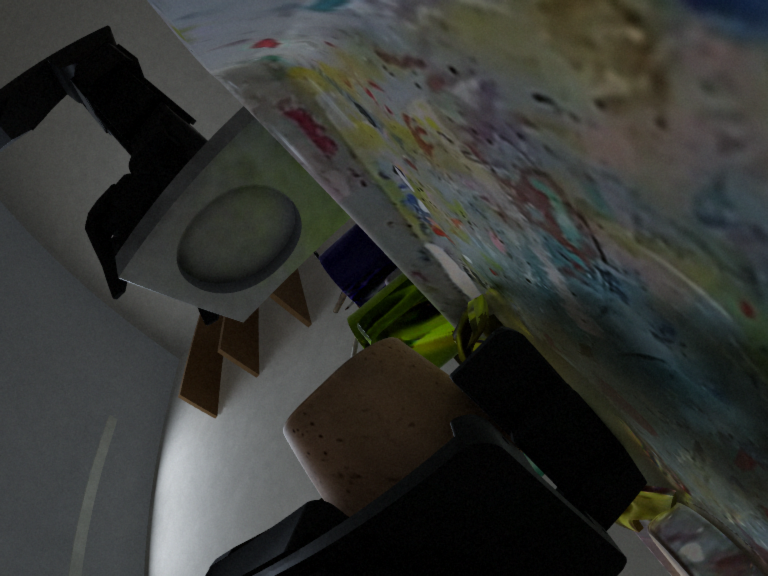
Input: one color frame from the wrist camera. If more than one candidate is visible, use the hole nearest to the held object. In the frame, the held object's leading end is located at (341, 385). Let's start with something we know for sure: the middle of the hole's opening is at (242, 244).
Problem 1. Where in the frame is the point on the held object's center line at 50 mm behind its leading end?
(408, 456)
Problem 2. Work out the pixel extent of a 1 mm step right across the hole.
1.6
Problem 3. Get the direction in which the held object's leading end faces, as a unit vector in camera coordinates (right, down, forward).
[-0.68, -0.67, 0.31]
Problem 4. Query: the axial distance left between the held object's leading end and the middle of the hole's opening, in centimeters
10.70 cm
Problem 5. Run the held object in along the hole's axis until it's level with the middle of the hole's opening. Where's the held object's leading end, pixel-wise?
(255, 254)
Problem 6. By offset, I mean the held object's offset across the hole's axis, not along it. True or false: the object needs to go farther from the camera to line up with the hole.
False
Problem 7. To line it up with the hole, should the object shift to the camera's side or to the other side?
the camera's side
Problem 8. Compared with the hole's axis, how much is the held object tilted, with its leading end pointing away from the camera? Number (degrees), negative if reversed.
-5.6
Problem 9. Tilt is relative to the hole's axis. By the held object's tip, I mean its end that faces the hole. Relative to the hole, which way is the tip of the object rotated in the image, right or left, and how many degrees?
Left, 5.9 degrees
